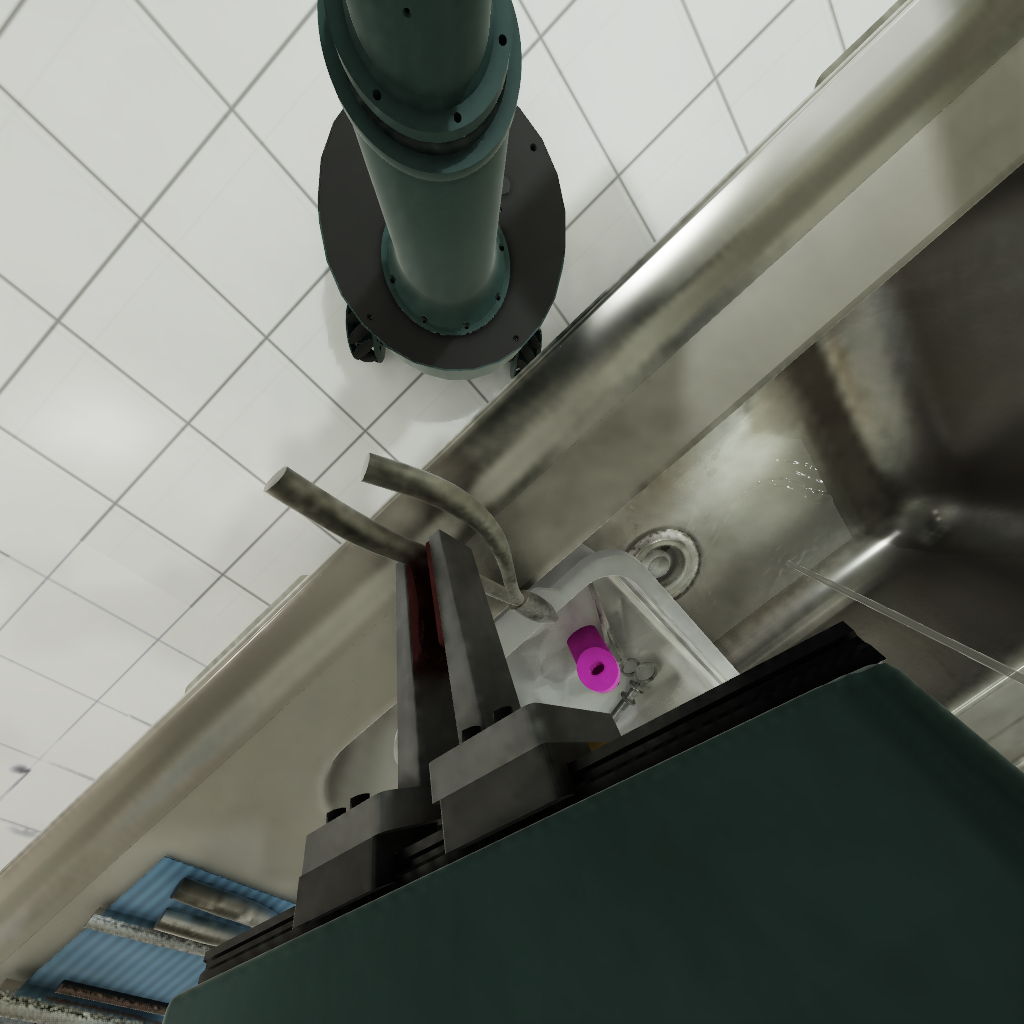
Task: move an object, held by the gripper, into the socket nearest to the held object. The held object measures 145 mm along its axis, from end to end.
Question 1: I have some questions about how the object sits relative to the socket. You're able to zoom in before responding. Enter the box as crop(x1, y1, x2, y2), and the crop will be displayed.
crop(470, 580, 610, 720)
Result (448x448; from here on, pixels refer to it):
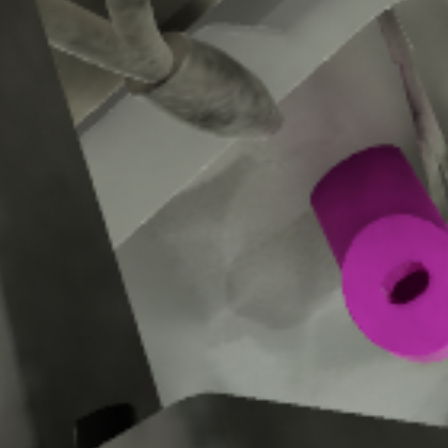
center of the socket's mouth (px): (405, 282)
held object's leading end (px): (267, 124)
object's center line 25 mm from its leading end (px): (189, 81)
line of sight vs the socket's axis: 11°
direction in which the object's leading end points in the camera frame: [0.58, 0.49, 0.65]
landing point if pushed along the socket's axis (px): (403, 259)
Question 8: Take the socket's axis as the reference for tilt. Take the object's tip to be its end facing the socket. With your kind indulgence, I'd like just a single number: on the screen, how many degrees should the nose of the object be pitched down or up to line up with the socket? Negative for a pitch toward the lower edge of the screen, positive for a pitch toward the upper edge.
+2°
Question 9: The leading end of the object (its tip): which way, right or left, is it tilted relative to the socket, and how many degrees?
Right, 14°
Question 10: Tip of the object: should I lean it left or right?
Left.
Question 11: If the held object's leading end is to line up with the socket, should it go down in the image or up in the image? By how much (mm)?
down, 6 mm
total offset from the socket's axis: 6 mm
